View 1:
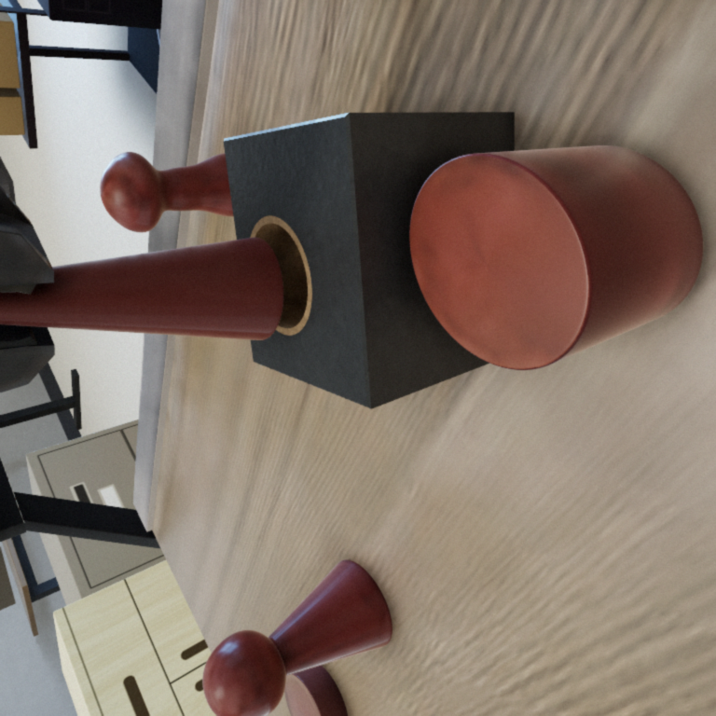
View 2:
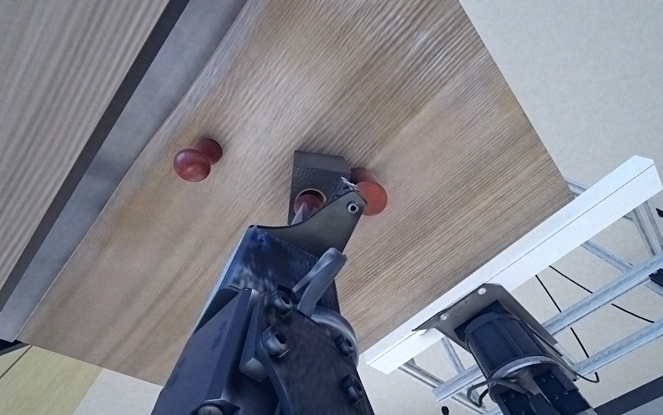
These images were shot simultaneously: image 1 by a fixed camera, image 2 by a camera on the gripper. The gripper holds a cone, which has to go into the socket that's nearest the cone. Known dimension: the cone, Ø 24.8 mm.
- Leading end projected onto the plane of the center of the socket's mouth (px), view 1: (273,286)
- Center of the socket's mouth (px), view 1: (277,276)
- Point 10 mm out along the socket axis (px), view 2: (311,207)
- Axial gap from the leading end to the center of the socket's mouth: 4 mm

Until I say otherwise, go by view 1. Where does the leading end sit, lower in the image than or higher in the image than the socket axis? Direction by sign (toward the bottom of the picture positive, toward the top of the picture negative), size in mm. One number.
2
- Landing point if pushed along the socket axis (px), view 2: (307,205)

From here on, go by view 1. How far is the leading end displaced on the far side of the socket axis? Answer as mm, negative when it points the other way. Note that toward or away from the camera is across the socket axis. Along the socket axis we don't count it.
3

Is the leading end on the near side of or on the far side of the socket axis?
Far side
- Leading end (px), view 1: (258,289)
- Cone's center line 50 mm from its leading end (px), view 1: (25,298)

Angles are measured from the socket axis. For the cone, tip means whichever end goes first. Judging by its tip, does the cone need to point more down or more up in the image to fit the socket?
up
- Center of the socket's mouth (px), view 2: (310,202)
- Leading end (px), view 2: (307,207)
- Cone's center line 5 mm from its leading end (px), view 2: (307,209)
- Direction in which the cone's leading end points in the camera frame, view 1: [0.79, -0.11, 0.61]
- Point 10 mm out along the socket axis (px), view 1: (241,284)
